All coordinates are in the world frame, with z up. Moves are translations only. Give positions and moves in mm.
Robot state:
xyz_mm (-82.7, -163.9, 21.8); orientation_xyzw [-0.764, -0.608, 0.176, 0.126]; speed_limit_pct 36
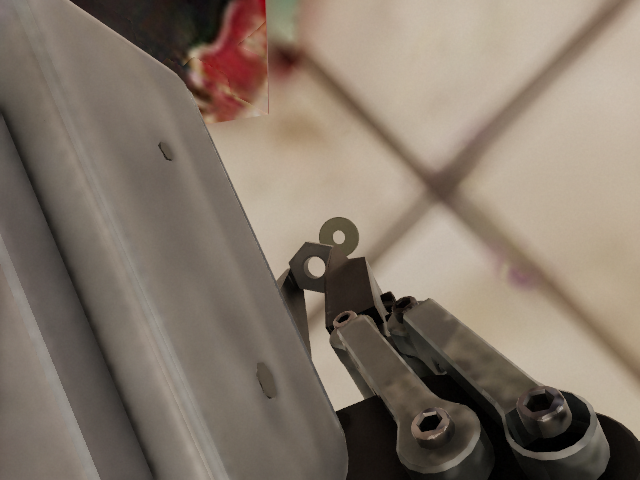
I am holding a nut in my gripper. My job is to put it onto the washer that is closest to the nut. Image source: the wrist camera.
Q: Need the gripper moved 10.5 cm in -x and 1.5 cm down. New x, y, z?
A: (-187.7, -163.9, 6.8)
